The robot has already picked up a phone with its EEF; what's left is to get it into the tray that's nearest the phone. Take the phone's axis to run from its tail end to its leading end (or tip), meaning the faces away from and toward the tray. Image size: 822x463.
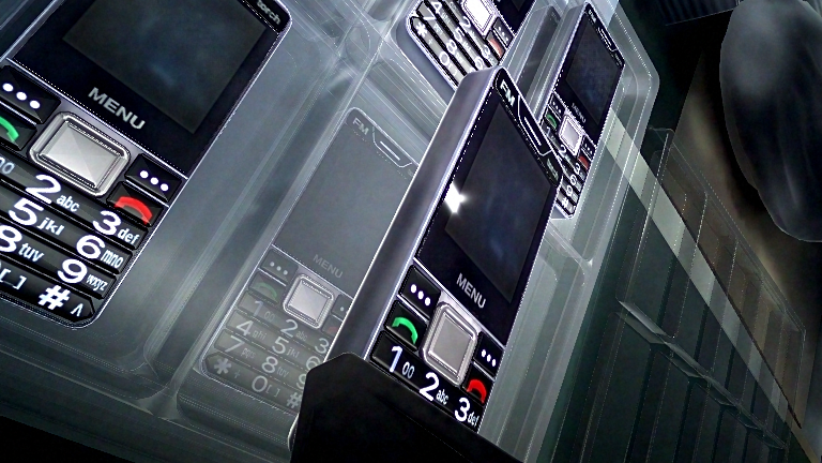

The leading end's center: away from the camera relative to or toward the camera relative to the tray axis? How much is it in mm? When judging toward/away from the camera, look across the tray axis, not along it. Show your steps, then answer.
Leading end at (434, 275), tray at (374, 267)
Gap along the axis ≈ 46.0 mm
Pushed straight in, it lands at (346, 268)
Its miss has a component of 28.0 px toward the camera
Scale that way ≈ 2.28 px/mm
Offset = 28.0 / 2.28 = 12.3 mm
Final answer: 12.3 mm toward
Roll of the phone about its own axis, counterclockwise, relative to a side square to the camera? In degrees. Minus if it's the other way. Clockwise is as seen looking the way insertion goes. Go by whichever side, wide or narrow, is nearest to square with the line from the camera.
-28
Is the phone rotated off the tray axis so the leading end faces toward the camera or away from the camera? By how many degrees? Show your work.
If it were straight, the phone would be seen about 43° from end-on
It's seen about 51° from end-on
Its tail end leans 51 - 43 = 8° away from the camera, so its leading end points toward the camera
Final answer: 8° toward
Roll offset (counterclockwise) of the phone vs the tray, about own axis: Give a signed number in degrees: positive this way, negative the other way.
-1
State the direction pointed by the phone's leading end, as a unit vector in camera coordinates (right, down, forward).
[-0.74, 0.00, 0.67]
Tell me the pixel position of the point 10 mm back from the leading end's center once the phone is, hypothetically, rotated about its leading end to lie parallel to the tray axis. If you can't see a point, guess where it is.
(459, 277)
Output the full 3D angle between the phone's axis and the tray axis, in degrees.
8
